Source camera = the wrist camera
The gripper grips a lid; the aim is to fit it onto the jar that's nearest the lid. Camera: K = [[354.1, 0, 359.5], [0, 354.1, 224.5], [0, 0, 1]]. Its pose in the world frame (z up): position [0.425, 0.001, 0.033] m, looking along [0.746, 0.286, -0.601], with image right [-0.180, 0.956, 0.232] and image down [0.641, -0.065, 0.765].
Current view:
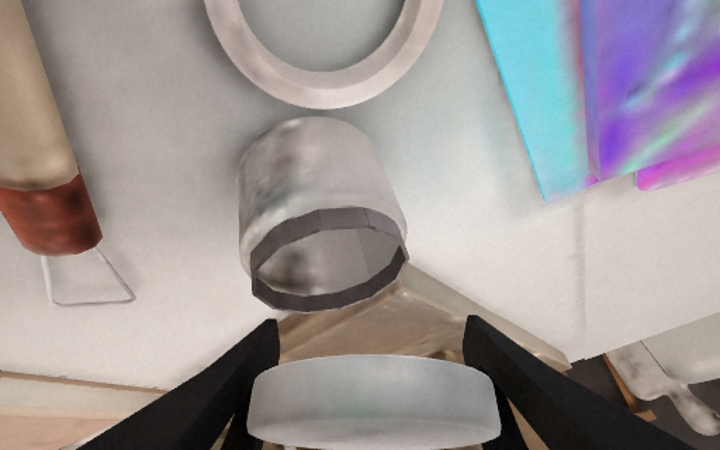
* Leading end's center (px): (372, 391)
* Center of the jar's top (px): (332, 276)
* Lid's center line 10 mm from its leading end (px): (372, 435)
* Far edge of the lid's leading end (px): (375, 413)
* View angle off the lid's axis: 78°
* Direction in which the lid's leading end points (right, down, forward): [0.01, -0.79, 0.61]
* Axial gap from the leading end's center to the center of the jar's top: 39.3 mm
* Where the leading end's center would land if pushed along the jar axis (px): (342, 266)

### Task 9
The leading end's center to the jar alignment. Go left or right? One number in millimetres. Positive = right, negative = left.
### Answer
-3.7

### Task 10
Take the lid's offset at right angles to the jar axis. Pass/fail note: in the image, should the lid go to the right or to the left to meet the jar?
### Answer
To the left

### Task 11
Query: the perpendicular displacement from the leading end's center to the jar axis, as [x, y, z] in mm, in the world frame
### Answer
[5.5, -2.4, 0.0]

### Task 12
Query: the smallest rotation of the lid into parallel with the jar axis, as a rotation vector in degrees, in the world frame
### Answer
[-14, -3, 0]

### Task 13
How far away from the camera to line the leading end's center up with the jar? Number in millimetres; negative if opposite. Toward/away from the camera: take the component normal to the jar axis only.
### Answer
4.7

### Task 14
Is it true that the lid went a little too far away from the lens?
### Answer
No

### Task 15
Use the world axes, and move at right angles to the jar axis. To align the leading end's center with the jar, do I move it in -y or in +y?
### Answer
-y

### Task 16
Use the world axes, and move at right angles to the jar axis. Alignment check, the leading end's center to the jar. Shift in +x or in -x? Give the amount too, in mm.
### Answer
+x, 5.5 mm
